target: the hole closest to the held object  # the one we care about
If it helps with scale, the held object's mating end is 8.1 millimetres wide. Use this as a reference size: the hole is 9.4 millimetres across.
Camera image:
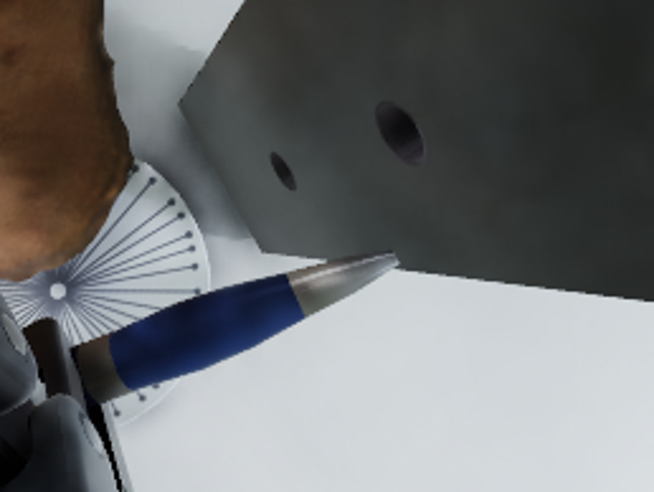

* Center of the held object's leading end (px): [395, 257]
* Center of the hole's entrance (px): [399, 133]
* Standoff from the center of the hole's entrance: 9.3 mm
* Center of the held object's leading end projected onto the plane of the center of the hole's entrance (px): [450, 225]
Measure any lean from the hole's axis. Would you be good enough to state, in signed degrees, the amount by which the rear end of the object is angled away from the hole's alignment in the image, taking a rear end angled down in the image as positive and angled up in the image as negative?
-8°
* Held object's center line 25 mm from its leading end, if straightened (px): [247, 342]
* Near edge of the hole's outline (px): [413, 122]
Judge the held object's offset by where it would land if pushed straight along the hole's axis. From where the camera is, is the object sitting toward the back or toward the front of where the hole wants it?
back
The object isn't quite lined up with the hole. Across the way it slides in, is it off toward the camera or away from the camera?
away
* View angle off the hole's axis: 63°
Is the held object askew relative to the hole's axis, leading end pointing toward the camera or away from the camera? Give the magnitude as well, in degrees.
16° toward
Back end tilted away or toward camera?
away
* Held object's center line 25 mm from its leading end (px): [235, 318]
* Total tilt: 18°
